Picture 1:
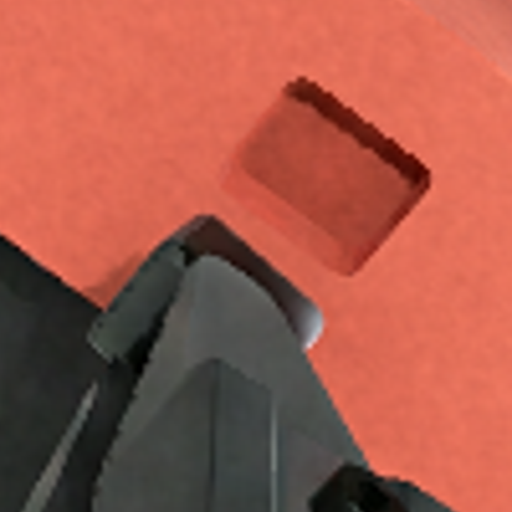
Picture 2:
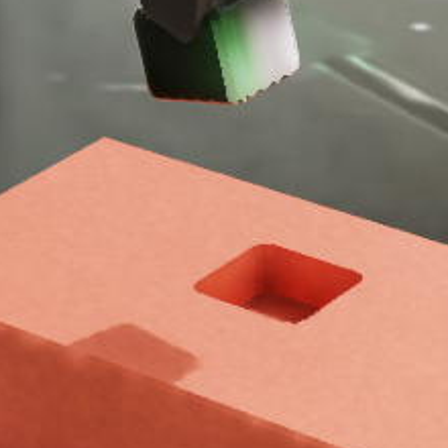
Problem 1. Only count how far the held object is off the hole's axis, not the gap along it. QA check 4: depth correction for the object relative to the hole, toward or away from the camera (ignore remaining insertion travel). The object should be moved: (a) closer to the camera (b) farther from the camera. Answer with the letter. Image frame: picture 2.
b
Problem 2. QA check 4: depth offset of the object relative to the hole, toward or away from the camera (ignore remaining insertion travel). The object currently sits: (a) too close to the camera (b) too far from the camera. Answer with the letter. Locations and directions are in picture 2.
a
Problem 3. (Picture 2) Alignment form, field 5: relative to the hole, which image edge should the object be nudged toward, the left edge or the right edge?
Right edge
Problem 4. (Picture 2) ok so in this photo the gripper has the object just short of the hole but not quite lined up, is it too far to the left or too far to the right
too far to the left
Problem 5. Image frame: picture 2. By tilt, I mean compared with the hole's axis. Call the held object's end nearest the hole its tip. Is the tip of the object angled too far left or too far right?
Too far right
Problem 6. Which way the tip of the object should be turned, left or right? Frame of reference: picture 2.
It should be turned to the left.
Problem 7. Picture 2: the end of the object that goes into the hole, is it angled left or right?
right
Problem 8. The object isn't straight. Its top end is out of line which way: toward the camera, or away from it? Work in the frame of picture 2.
away
